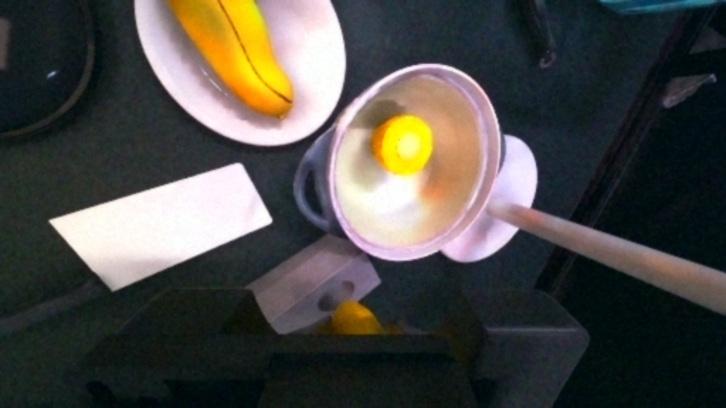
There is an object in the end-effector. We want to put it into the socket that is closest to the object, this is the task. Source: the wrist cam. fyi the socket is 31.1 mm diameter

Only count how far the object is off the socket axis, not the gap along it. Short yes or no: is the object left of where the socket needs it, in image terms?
No
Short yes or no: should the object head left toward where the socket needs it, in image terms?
Yes
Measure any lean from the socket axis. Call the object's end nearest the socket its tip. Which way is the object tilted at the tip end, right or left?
Right
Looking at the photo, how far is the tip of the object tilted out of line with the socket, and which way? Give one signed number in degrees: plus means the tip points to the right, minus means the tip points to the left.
12°
